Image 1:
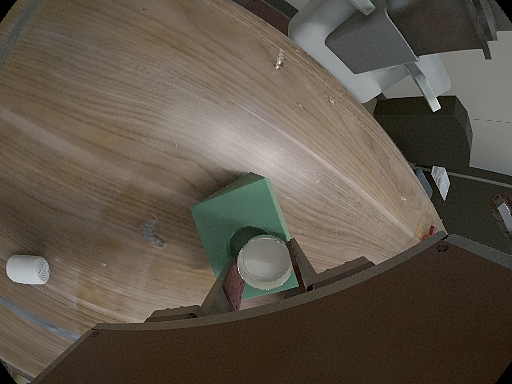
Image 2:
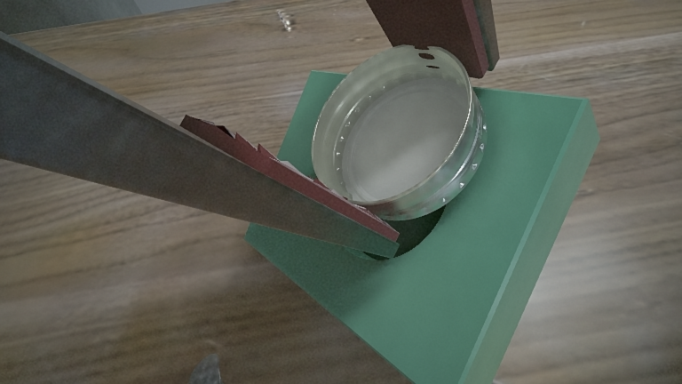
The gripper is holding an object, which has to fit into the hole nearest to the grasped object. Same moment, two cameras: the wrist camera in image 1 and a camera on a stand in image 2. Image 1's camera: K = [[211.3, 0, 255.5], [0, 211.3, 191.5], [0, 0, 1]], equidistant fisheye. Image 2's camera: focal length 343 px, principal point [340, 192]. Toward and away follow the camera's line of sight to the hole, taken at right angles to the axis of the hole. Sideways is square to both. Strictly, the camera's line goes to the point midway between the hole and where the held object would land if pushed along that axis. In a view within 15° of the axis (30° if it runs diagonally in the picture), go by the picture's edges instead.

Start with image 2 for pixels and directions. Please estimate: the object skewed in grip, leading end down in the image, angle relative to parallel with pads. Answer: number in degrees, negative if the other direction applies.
0
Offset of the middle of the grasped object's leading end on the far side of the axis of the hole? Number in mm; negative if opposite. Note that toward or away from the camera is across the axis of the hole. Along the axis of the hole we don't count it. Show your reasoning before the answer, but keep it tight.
Image 2: leading end at [407, 147], hole at [379, 184]
Image 1: leading end at [265, 259], hole at [250, 252]
Let g be the gap along the axis, d the offset away from image 2's camera, and s the offset downward in image 2
s ≈ -11.7 mm
In image 2 it looks -2.5 mm out along the axis: 0.61 g + 0.78 d + 0.08 s = -2.5
In image 1 it looks -3.3 mm out along the axis: 0.37 g - 0.57 d + 0.73 s = -3.3
Solving: g = 5.0 mm, d = -5.9 mm
So: -5.9
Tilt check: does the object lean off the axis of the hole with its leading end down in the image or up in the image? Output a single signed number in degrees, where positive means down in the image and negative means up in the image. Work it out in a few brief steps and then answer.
Leading end at [407, 147]
10 mm back along its center line: [387, 127]
If it were straight, that would be at [384, 132]
The difference has a component of 6.0 px up in the image
At about 4.54 px/mm, that's 6.0 / 4.54 = 1.3 mm
Its tail end leans asin(1.3 / 10) = 7° that way, so its leading end points down in the image
So: 7
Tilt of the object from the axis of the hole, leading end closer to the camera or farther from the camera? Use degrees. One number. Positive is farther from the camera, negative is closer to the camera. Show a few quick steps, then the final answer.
Leading end at [407, 147]
10 mm back along its center line: [387, 127]
If it were straight, that would be at [384, 132]
The difference has a component of 0.2 px closer to the camera
At about 3.36 px/mm, that's 0.2 / 3.36 = 0.1 mm
Its tail end leans asin(0.1 / 10) = 1° that way, so its leading end points farther from the camera
So: 1
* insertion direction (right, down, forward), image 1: [0.22, -0.01, 0.98]
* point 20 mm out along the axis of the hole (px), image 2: [330, 162]
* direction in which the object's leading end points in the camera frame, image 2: [0.57, 0.34, 0.74]
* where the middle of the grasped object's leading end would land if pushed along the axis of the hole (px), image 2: [417, 153]
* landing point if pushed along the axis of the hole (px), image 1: [266, 257]
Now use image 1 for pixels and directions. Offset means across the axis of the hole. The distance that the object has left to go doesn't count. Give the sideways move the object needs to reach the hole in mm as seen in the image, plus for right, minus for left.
-12.7 mm
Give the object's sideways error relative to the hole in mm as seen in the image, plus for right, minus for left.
+12.7 mm
